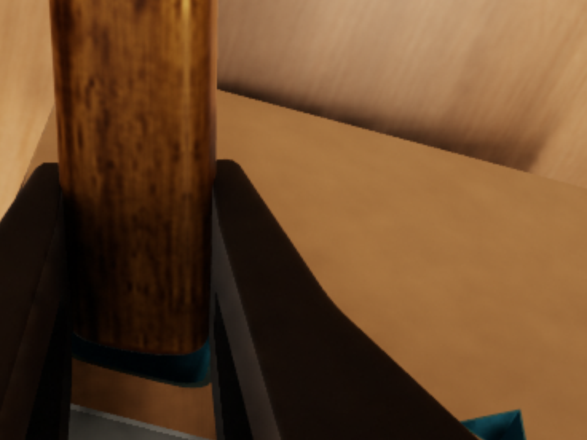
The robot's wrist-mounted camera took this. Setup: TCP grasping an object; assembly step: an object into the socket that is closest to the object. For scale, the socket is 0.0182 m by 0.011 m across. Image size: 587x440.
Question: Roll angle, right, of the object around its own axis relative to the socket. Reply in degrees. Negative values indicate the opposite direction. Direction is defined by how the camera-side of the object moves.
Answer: -3
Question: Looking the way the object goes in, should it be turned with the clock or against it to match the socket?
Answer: Against it
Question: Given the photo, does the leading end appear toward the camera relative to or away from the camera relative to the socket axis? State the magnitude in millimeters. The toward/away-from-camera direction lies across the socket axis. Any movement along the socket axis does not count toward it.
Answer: toward, 2 mm
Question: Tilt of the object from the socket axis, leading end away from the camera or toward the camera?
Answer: away
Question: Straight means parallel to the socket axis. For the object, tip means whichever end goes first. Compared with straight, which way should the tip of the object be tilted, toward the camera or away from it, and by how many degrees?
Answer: Toward the camera, 3°
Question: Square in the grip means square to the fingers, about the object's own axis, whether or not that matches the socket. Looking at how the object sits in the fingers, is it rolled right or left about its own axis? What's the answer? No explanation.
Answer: left
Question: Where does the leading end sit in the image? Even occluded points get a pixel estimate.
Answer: (142, 334)
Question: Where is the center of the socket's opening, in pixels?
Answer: (138, 339)
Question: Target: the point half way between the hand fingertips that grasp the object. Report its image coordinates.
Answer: (138, 201)
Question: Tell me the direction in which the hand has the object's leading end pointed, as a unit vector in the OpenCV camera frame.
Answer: [0.01, 0.78, 0.62]
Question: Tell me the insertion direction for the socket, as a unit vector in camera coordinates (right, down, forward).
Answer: [-0.22, 0.77, 0.60]
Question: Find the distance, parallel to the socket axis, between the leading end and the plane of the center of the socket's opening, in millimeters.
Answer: 3 mm
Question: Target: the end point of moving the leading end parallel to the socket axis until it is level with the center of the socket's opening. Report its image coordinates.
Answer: (137, 349)
